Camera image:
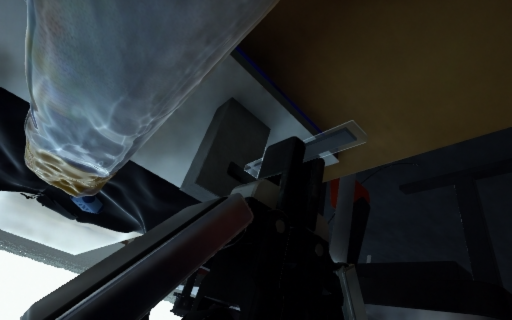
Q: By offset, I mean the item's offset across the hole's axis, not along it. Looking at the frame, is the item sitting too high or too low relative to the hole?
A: Too low
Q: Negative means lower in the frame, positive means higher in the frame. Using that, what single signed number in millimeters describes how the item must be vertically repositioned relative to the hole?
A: +1.9 mm
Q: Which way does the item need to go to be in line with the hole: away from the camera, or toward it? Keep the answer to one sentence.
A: It needs to go away from the camera.
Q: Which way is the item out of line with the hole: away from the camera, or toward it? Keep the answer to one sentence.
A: It is out of line toward the camera.
